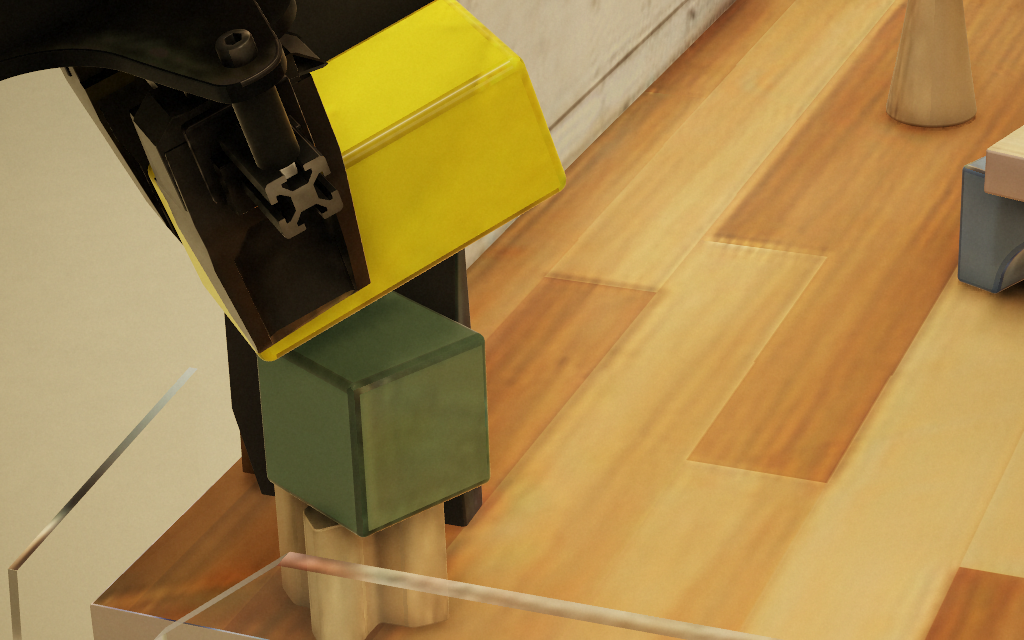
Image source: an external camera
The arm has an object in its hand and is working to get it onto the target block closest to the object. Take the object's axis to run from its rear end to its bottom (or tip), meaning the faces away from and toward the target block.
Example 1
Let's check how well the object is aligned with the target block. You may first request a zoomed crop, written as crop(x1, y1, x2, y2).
crop(100, 0, 660, 560)
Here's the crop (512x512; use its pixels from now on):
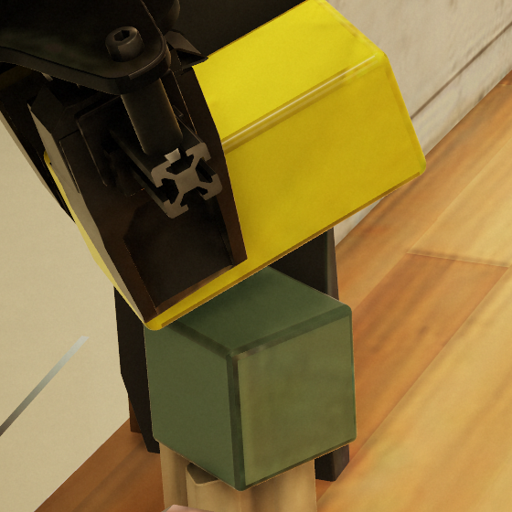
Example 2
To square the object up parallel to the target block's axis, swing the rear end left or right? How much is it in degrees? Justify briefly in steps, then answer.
Bottom at [262, 218]
20 mm back along its center line: [227, 137]
If it were straight, that would be at [256, 119]
The difference has a component of 29.6 px left
At about 5.48 px/mm, that's 29.6 / 5.48 = 5.4 mm
Its rear end leans asin(5.4 / 20) = 16° that way, so its bottom points right
=> Right, 16°
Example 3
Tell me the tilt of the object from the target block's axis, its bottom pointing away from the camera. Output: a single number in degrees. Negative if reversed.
15
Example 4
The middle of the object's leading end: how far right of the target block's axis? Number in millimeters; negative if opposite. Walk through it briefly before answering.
Bottom at [262, 218], target block at [246, 304]
Gap along the axis ≈ 17.3 mm
Pushed straight on, it lands at [267, 301]
Its miss has a component of 21.1 px right
Scale that way ≈ 5.26 px/mm
Offset = 21.1 / 5.26 = 4.0 mm
=> 4.0
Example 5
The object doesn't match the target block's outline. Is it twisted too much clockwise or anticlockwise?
clockwise
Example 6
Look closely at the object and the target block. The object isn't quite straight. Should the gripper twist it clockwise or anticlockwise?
anticlockwise
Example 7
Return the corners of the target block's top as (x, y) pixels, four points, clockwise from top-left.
[137, 304], [261, 258], [355, 305], [230, 355]
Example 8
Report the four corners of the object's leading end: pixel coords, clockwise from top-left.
[95, 263], [363, 108], [432, 173], [153, 338]
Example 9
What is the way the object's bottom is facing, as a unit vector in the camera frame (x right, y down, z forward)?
[0.28, 0.72, 0.64]
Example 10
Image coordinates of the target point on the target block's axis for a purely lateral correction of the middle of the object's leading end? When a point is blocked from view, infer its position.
[240, 221]
